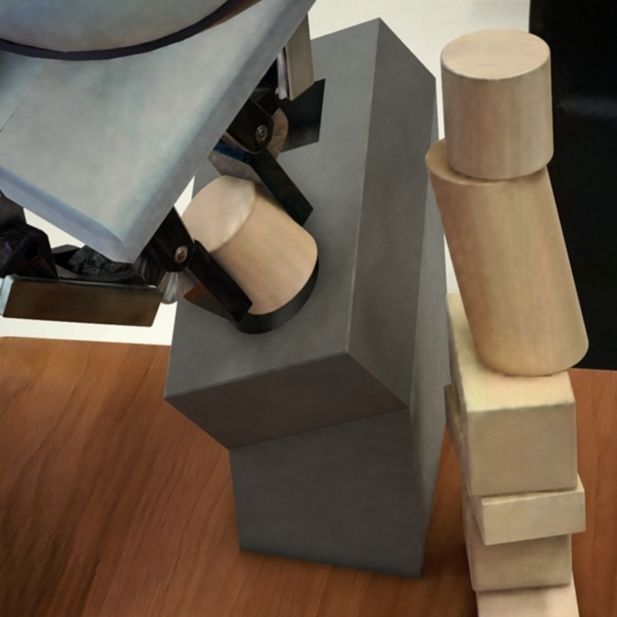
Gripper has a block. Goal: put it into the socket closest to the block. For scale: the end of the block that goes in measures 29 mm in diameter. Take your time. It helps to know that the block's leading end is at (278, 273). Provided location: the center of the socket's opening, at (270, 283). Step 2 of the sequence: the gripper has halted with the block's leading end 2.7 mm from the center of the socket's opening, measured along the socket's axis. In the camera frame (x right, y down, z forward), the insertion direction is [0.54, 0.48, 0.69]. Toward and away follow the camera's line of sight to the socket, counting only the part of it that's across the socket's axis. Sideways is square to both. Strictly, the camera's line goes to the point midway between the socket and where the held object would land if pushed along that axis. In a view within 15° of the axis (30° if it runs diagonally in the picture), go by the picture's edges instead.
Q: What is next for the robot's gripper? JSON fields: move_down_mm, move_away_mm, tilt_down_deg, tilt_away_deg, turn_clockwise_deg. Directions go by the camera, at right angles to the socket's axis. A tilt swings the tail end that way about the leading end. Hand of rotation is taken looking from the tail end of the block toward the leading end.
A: {"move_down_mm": 3.6, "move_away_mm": 2.7, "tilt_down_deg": 1, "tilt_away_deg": -8, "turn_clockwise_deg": 0}
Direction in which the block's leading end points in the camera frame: [0.60, 0.55, 0.58]
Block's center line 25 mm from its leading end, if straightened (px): (229, 229)
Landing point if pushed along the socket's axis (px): (283, 278)
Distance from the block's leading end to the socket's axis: 4 mm
